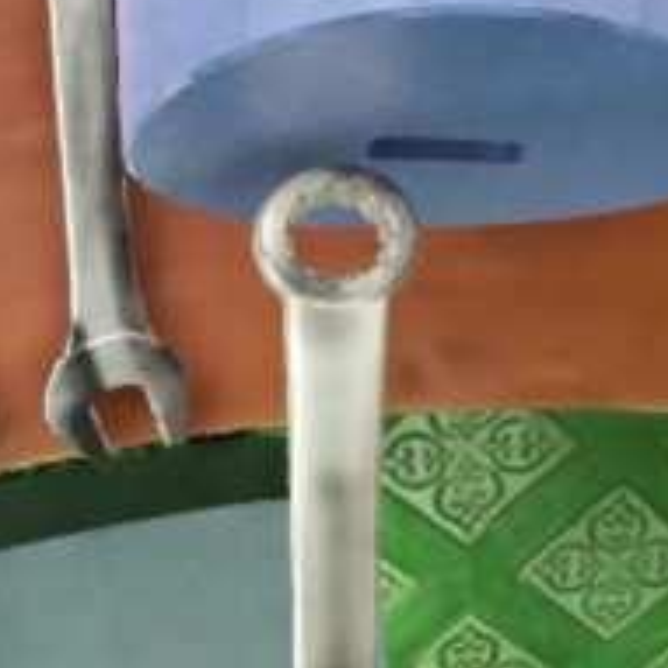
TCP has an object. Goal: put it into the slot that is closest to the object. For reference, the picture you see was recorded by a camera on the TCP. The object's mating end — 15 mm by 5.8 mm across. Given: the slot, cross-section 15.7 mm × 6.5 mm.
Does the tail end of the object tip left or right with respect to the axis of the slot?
left
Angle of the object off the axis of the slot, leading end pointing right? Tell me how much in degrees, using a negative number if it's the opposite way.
4
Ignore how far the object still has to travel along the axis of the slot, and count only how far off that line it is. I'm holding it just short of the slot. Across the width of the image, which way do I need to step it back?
To the right.
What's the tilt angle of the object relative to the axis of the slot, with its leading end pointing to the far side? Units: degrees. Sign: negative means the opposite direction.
1
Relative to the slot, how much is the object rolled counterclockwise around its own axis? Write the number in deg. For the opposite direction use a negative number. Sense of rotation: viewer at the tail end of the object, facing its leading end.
1
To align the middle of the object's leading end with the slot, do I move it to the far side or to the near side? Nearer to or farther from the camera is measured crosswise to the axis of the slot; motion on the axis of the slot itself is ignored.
far side
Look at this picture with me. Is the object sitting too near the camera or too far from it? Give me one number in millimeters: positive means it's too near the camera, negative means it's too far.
+4 mm
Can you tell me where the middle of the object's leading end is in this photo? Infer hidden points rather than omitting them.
(336, 169)
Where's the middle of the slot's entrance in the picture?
(448, 150)
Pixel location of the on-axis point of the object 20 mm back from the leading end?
(336, 362)
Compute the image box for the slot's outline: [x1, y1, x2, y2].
[361, 136, 537, 165]
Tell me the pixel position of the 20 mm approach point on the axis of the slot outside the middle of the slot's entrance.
(461, 333)
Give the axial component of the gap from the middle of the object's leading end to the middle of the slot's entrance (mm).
3
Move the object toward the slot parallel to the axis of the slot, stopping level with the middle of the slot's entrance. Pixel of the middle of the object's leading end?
(334, 142)
